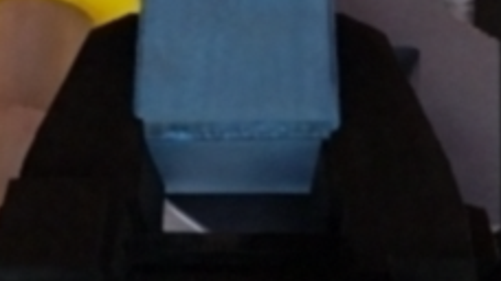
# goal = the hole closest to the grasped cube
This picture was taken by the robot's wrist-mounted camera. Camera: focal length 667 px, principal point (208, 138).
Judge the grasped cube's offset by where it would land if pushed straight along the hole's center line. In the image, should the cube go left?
No
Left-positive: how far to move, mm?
-17 mm
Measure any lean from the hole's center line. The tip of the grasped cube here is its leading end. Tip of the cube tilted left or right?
Left
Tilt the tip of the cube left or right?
Right
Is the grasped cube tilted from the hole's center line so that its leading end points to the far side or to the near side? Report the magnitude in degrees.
near side, 4°
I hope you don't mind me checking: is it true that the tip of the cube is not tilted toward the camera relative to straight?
No
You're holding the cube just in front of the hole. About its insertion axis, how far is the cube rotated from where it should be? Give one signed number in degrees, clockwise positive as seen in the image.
-6°
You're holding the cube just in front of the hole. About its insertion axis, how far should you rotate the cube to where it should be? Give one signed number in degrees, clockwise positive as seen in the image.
+6°
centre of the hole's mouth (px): (328, 119)
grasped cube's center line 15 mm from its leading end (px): (238, 89)
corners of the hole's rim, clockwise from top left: (252, 41), (420, 47), (415, 206), (236, 192)
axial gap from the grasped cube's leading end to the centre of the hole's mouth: 8 mm
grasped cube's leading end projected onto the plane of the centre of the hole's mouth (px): (245, 135)
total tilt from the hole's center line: 6°
